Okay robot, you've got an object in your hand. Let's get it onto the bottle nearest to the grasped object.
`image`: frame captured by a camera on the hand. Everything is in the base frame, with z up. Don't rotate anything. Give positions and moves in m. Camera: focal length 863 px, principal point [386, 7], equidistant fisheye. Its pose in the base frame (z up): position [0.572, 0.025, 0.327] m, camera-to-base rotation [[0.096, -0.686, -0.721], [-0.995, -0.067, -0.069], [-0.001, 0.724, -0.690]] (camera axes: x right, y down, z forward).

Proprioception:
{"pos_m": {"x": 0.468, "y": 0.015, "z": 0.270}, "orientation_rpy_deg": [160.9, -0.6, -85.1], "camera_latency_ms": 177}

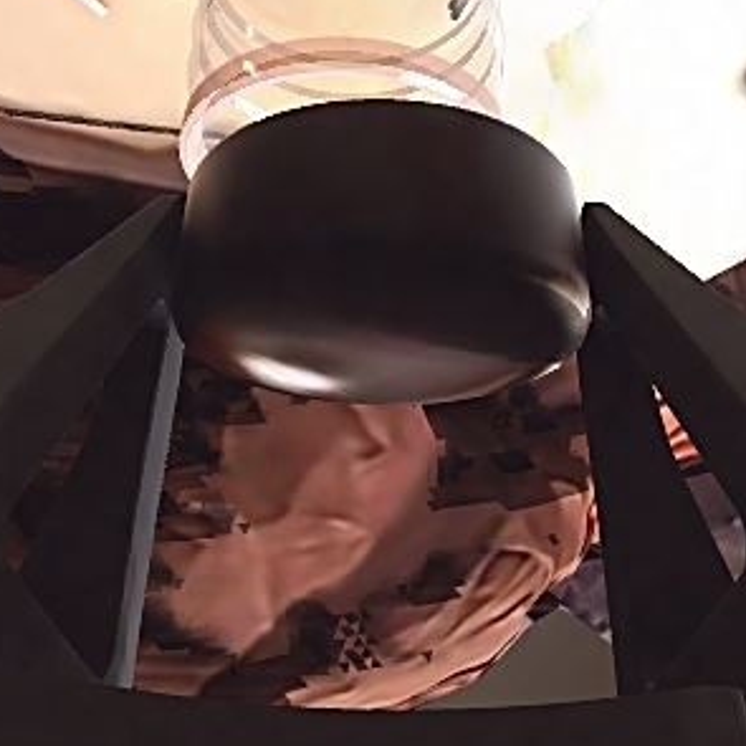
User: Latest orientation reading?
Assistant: [160.9, -0.6, -85.1]
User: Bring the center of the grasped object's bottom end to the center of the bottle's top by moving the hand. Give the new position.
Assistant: {"x": 0.470, "y": 0.021, "z": 0.265}
